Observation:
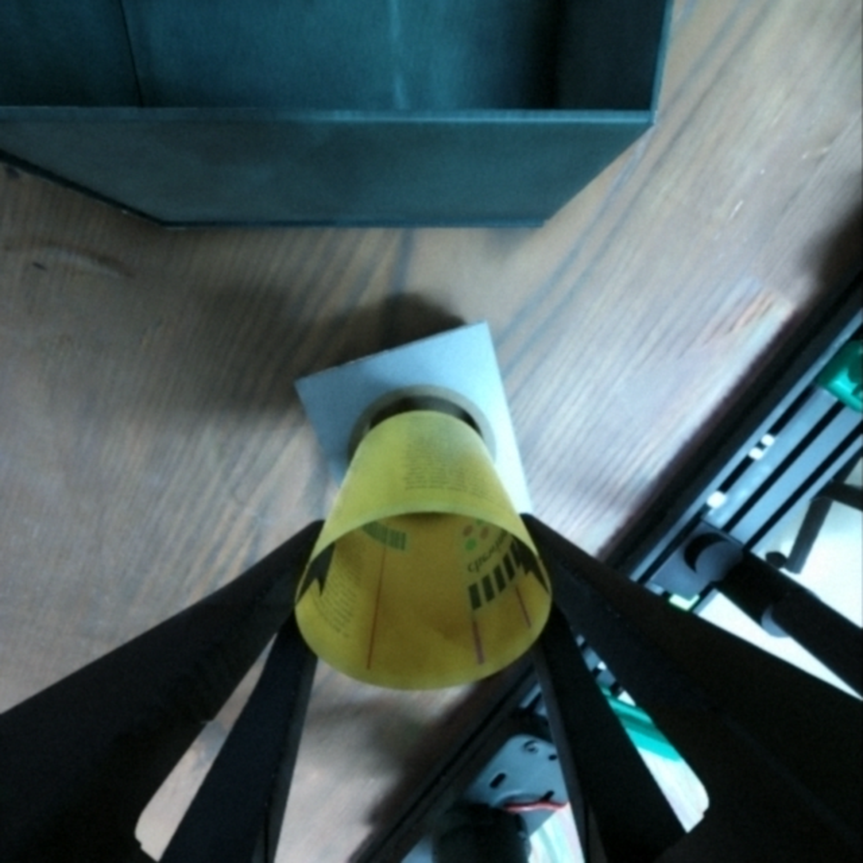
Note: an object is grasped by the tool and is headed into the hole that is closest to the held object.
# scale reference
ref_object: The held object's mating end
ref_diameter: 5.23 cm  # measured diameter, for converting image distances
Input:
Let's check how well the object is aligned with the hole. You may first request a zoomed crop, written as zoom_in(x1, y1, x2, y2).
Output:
zoom_in(240, 340, 580, 680)
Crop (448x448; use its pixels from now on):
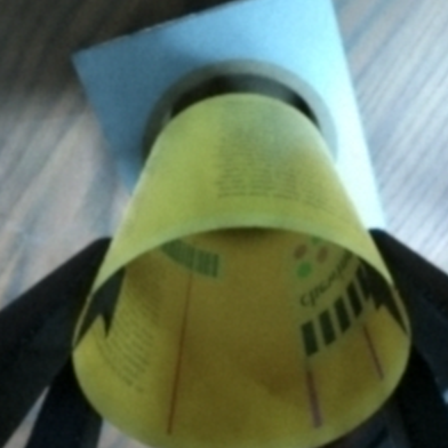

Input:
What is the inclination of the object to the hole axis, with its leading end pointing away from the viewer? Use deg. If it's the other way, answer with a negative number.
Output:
-6.2
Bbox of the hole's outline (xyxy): [156, 73, 323, 227]
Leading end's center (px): (239, 168)
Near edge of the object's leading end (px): (238, 91)
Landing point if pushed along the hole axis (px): (239, 155)
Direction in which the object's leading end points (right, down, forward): [-0.04, -0.38, 0.92]
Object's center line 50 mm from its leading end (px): (242, 297)
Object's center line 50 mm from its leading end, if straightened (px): (240, 273)

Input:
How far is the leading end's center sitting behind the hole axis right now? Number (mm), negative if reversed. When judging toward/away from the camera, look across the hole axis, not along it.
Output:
0.5
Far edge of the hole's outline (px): (241, 229)
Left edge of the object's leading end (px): (157, 169)
